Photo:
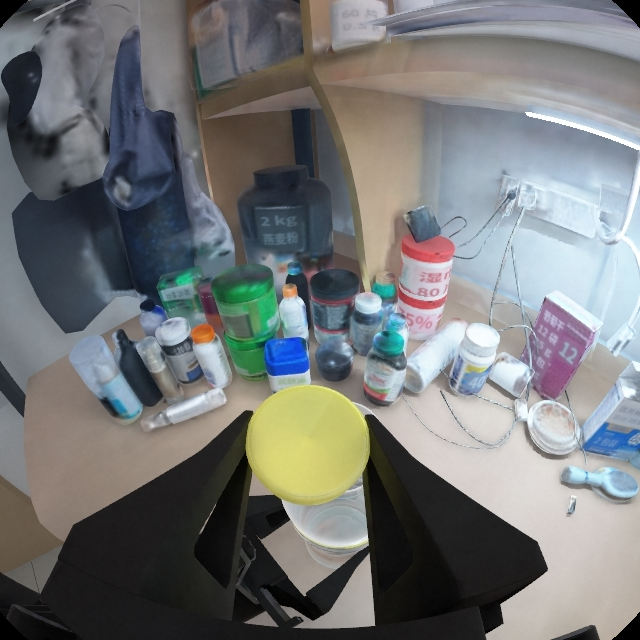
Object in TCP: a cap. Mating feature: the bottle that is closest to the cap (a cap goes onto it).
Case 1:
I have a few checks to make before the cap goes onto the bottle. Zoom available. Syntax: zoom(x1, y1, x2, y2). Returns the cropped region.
zoom(140, 320, 430, 610)
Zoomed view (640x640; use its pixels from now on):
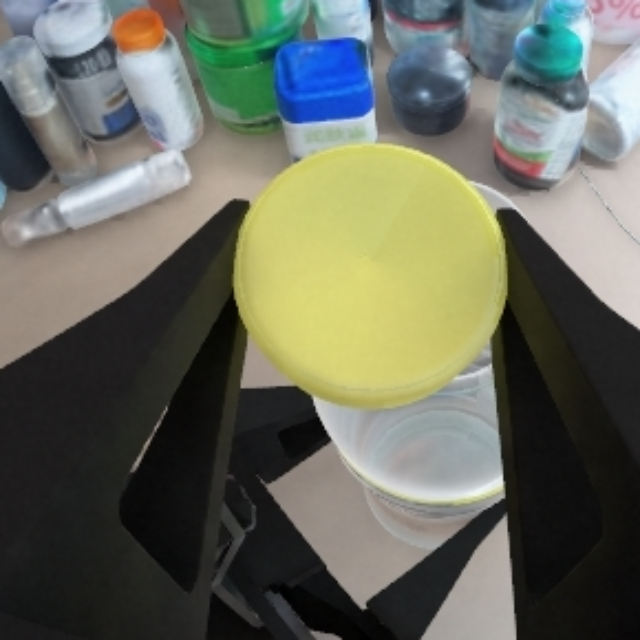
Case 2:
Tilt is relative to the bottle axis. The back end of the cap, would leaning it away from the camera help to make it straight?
Yes
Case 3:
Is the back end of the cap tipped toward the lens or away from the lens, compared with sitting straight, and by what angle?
Toward the lens, 14°
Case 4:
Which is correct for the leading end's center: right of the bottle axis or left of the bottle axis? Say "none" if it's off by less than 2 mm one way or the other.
Left
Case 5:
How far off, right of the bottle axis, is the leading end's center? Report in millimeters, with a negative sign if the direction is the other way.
-14
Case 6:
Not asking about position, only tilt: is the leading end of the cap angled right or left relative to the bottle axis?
Left
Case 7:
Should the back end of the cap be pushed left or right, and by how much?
Left, 5°
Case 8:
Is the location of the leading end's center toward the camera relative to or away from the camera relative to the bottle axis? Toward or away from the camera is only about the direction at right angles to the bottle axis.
Toward
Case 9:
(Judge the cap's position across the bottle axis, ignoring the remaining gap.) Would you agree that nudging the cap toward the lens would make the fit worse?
Yes
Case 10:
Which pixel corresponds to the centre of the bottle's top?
(443, 249)
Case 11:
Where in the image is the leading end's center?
(370, 290)
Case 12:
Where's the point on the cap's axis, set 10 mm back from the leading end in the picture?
(370, 275)
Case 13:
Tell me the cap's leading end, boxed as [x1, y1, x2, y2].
[248, 181, 491, 409]
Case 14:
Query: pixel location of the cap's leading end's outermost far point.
(364, 181)
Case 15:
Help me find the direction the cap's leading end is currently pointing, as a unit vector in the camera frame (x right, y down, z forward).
[-0.04, 0.64, 0.77]
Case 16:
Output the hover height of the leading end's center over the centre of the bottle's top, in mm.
11
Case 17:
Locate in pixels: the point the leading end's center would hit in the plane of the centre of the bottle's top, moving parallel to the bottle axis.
(376, 318)
